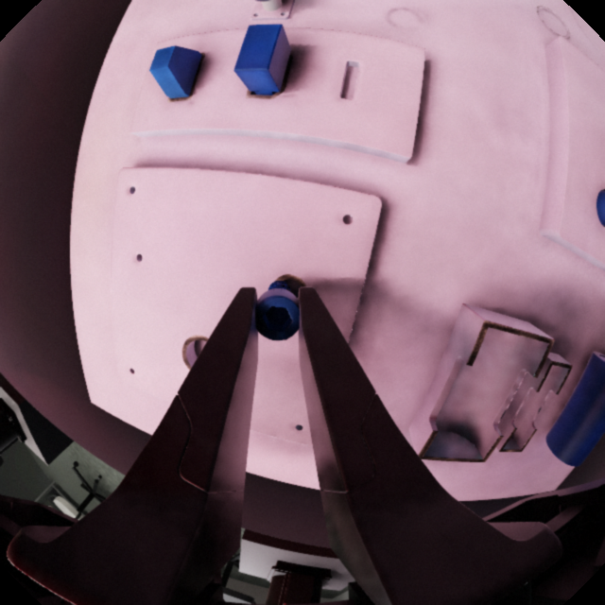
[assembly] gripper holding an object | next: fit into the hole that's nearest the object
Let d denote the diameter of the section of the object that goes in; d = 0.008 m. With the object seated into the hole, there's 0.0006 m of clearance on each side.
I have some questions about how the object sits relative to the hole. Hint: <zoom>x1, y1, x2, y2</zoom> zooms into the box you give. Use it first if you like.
<zoom>230, 230, 340, 340</zoom>
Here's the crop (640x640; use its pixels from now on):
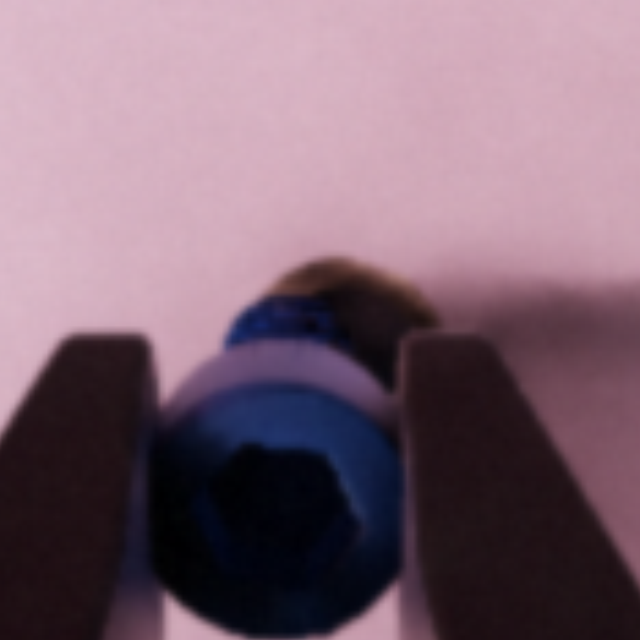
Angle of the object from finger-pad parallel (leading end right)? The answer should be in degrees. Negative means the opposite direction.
0
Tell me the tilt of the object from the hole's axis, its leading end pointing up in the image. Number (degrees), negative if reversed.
1
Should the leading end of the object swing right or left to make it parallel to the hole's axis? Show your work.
Leading end at (288, 355)
20 mm back along its center line: (280, 460)
If it were straight, that would be at (197, 452)
The difference has a component of 80.3 px right
At about 19.73 px/mm, that's 80.3 / 19.73 = 4.1 mm
Its rear end leans asin(4.1 / 20) = 12° that way, so its leading end points left
Answer: Right
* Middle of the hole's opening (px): (347, 360)
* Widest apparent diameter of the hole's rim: 152 px
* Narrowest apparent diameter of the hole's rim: 143 px
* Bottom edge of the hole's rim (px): (348, 433)
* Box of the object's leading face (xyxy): [222, 291, 354, 418]
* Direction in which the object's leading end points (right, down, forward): [-0.06, -0.30, 0.95]
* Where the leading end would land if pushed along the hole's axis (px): (293, 350)
